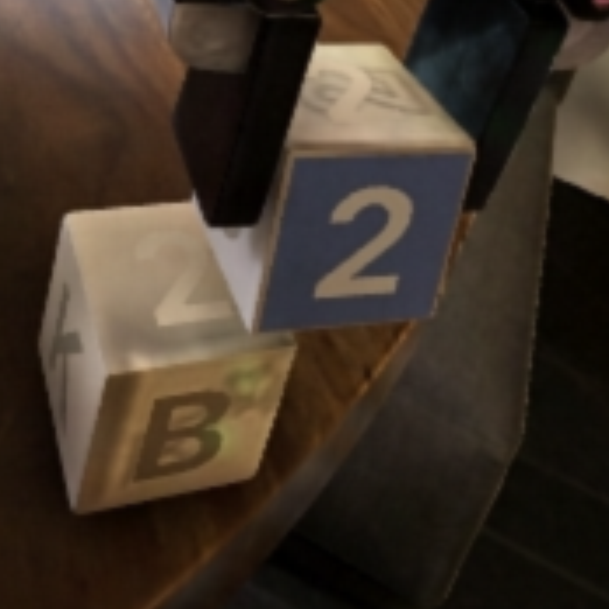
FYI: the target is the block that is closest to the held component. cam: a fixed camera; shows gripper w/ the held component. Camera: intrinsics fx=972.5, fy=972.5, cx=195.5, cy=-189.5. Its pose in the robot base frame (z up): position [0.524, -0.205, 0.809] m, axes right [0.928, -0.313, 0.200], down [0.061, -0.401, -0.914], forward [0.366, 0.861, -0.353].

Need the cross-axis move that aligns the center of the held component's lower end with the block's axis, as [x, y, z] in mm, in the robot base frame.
[-19.5, 3.4, 0.0]
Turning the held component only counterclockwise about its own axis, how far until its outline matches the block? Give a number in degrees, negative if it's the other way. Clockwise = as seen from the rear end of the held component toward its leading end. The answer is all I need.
4
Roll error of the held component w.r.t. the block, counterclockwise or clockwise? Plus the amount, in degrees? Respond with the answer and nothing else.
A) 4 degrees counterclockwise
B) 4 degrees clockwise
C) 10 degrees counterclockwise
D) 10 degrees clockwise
B
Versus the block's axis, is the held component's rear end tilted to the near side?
no
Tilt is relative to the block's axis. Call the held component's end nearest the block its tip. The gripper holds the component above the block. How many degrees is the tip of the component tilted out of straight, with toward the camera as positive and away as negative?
+7°
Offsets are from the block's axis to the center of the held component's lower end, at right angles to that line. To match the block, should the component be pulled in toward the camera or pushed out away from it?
Pulled in
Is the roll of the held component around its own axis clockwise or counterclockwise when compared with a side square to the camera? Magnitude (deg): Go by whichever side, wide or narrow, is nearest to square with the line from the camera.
counterclockwise, 31 degrees
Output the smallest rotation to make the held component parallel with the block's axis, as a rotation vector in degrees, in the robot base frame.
[8, 0, 0]
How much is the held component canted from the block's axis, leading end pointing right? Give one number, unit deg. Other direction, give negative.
4
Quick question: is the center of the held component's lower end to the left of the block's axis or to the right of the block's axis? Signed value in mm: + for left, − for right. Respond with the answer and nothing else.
-18
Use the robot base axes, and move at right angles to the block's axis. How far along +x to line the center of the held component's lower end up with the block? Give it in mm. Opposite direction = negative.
-20
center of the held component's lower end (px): (305, 258)
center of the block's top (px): (176, 274)
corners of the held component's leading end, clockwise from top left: (188, 201), (349, 194), (436, 322), (248, 339)
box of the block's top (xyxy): [62, 194, 301, 376]
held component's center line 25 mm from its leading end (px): (336, 115)
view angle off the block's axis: 44 degrees
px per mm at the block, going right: 6.6
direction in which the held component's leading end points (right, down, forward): [-0.16, 0.96, 0.23]
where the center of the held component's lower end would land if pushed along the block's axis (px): (298, 277)
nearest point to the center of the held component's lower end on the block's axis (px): (181, 254)
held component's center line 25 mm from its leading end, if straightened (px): (345, 130)
